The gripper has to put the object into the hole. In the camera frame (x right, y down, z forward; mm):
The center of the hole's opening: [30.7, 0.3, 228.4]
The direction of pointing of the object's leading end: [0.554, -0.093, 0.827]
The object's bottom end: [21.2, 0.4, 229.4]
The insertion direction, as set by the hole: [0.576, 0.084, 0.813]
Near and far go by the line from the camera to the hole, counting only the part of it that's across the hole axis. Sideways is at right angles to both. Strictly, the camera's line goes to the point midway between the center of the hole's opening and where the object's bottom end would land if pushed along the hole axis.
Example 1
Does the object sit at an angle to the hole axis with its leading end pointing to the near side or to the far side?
Far side
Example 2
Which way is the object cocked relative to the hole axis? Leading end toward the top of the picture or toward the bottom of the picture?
Up
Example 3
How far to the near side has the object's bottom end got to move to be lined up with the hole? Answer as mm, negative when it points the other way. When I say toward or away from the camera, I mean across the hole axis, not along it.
8.1
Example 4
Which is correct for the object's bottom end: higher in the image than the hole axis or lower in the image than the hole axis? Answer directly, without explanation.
Lower
